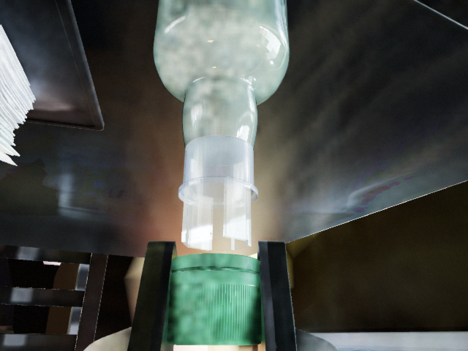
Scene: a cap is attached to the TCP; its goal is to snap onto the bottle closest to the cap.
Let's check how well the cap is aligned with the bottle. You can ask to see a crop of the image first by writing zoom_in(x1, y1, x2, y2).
zoom_in(100, 161, 290, 351)
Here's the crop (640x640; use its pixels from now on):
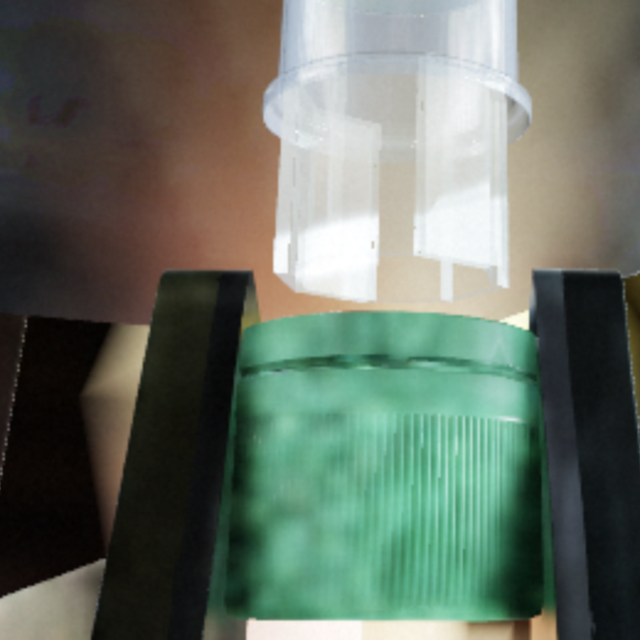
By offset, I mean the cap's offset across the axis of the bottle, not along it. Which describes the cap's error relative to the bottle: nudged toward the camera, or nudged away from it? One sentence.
It's nudged toward the camera.
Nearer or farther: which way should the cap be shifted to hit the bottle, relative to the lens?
Farther
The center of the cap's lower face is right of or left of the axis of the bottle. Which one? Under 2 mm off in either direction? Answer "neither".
neither
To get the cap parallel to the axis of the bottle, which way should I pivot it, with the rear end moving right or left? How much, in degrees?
0 degrees
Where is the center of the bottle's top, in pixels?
(393, 279)
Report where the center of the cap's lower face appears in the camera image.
(389, 340)
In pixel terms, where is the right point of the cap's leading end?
(539, 342)
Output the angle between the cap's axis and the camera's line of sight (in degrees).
80 degrees
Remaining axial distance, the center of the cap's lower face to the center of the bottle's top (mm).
5.7 mm
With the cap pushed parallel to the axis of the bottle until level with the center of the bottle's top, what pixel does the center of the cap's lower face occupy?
(390, 272)
